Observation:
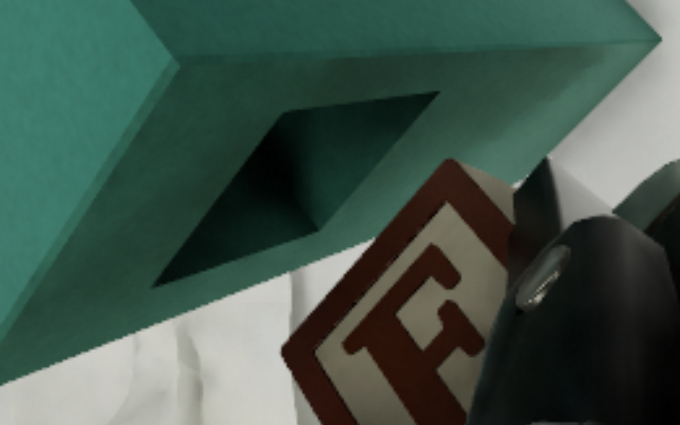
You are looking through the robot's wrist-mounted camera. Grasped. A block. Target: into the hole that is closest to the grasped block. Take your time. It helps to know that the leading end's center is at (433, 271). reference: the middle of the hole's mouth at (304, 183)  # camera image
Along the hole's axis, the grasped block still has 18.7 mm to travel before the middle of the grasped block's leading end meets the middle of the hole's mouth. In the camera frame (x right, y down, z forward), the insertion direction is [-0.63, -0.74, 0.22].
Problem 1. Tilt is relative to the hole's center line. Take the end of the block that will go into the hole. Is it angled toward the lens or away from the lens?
Away from the lens

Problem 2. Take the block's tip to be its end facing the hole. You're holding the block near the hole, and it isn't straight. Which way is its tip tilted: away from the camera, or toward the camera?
away

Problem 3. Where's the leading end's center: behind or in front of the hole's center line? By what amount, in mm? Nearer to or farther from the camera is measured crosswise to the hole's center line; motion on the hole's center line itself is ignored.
Behind, 1.5 mm

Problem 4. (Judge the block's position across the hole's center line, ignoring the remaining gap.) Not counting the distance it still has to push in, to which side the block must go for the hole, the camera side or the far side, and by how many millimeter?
To the camera side, 1.5 mm.

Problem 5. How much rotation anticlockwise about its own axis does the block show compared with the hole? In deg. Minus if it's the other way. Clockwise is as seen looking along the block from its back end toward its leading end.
-15

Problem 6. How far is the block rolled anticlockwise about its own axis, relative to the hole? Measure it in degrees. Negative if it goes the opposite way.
-15

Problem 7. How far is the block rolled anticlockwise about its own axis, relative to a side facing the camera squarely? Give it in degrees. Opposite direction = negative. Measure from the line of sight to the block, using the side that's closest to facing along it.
+20

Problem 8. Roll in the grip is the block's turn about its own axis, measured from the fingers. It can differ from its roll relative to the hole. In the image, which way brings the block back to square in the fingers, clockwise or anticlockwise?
anticlockwise

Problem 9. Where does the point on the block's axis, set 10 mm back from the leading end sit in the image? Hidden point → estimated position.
(480, 331)

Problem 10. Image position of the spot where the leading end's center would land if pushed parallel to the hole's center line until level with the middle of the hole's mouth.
(343, 159)

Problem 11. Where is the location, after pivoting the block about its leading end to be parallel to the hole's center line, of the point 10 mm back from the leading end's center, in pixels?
(484, 336)
